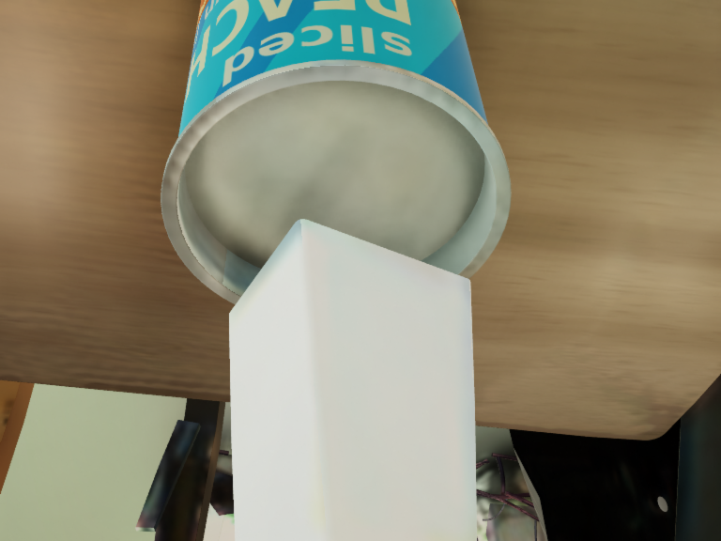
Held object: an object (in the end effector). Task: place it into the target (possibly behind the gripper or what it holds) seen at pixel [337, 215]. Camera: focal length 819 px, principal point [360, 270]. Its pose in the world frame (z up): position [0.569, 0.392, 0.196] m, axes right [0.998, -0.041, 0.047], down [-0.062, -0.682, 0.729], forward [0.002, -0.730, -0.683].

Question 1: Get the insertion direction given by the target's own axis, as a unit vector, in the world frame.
[0.00, 0.00, -1.00]

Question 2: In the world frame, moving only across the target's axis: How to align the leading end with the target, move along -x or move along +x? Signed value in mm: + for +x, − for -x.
-0.4

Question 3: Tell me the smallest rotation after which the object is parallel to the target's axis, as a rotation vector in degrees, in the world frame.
[-5, 0, 0]

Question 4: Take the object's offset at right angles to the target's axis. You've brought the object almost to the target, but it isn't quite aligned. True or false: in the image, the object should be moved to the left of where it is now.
True

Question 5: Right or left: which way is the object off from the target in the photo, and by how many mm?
Right, 0.7 mm

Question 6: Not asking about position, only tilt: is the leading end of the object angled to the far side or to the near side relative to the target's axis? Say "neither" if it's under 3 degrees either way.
near side

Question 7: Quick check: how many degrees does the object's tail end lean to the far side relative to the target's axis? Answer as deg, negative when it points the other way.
5

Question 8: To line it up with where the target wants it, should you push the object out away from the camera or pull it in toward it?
Pull in

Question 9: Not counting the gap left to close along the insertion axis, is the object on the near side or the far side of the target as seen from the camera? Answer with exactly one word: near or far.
far
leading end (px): [345, 295]
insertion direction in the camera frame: [-0.05, -0.73, 0.68]
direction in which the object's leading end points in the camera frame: [-0.04, -0.78, 0.62]
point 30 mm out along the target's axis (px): [342, 337]

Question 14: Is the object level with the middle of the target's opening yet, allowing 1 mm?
no
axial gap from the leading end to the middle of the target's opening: 10.1 mm
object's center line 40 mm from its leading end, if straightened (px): [353, 480]
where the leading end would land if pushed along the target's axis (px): [343, 257]
